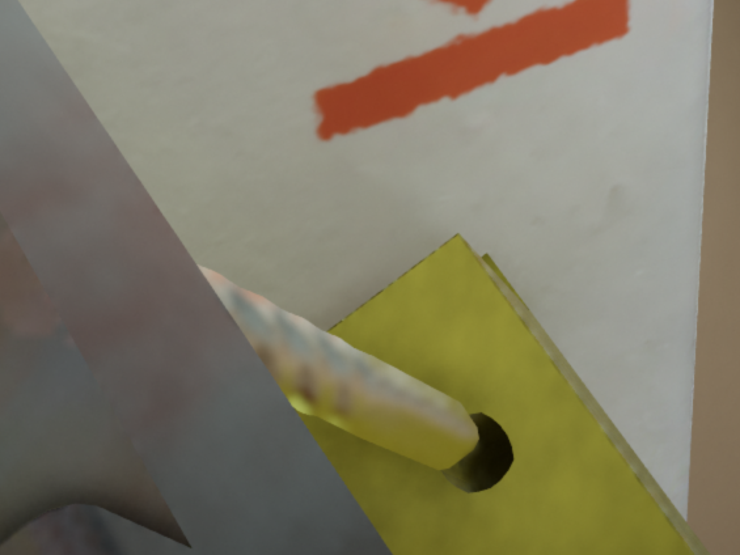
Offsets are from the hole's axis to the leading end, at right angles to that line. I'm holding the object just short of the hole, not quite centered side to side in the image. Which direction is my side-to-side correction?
Leftward.

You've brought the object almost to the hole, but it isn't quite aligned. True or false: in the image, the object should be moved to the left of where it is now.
True

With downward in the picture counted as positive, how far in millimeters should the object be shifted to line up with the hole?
-1.1 mm

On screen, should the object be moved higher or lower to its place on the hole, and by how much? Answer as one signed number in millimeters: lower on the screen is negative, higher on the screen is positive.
+1.1 mm

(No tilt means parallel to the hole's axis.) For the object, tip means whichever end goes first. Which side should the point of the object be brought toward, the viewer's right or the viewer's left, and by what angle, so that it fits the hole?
The viewer's left, 5°

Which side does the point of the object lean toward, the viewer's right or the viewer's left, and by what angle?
The viewer's right, 5°

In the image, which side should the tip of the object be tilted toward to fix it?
Left
